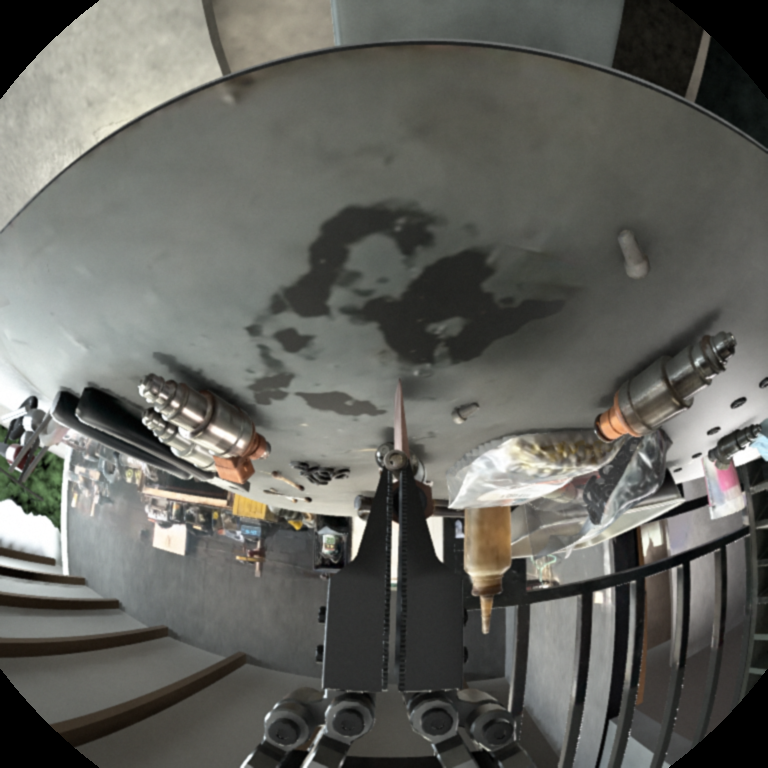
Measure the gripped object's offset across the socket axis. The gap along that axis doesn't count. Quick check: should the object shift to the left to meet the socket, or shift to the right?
It should shift to the right.

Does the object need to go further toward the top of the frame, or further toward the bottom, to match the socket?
Further toward the bottom

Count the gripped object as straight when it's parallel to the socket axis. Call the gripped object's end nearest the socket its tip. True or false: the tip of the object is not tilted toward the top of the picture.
True

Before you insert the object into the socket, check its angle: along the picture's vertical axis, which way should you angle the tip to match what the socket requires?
Up

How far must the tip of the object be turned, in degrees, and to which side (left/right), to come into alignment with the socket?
12 degrees, left
